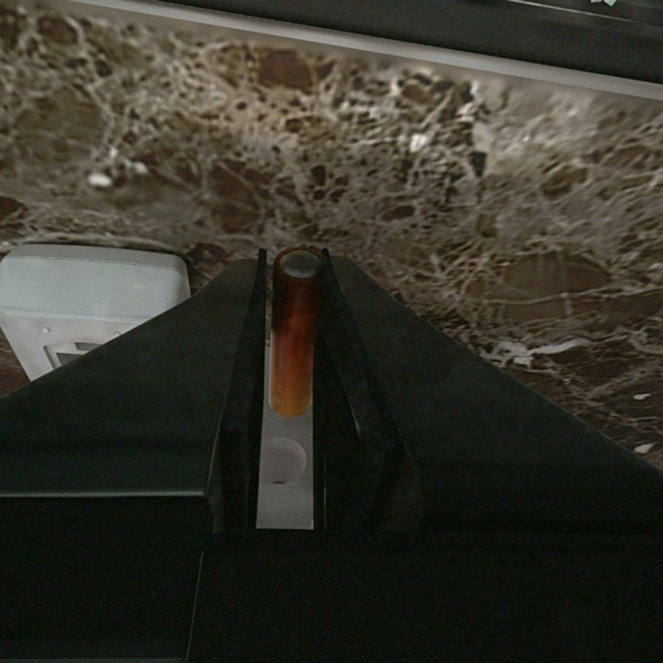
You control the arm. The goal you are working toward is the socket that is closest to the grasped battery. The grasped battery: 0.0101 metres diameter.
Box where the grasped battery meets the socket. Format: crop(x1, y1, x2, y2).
crop(90, 250, 420, 580)
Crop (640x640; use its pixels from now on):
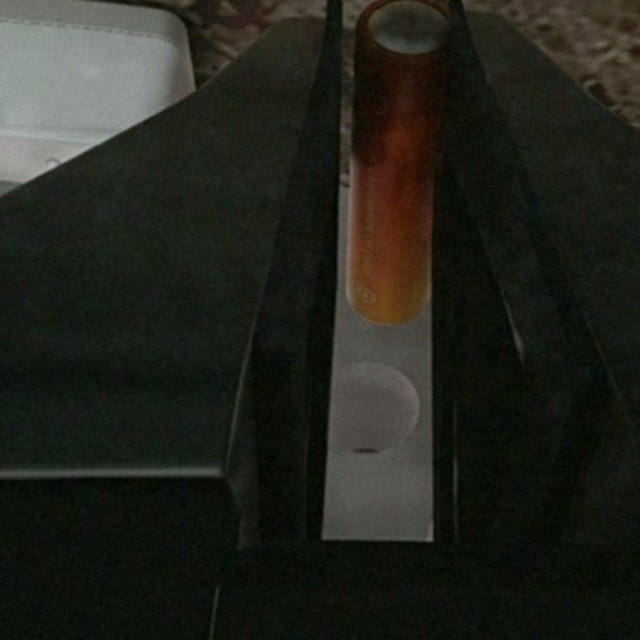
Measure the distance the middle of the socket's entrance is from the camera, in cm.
16.4 cm
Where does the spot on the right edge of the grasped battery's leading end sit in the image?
[428, 300]
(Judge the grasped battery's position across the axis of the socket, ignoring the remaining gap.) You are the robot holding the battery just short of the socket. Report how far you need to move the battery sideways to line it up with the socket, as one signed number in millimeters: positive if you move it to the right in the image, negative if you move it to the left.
-1.9 mm
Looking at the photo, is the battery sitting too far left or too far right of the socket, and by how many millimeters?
Too far right, 1.9 mm
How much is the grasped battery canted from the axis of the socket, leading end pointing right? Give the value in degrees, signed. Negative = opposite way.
-0.6
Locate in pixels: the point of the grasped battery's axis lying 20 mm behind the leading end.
[396, 190]
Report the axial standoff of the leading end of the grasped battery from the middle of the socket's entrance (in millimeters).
30.0
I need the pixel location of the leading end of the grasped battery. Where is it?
[387, 298]
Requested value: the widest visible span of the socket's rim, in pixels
103
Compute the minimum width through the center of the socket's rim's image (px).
91
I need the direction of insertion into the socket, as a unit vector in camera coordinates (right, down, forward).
[-0.09, 0.67, 0.73]
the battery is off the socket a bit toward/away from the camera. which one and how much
toward, 2.4 mm
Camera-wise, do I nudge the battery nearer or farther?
farther
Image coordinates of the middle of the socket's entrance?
[367, 406]
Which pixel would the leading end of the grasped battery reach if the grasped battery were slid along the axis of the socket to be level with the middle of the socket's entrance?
[380, 421]
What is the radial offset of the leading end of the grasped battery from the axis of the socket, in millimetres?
3.1
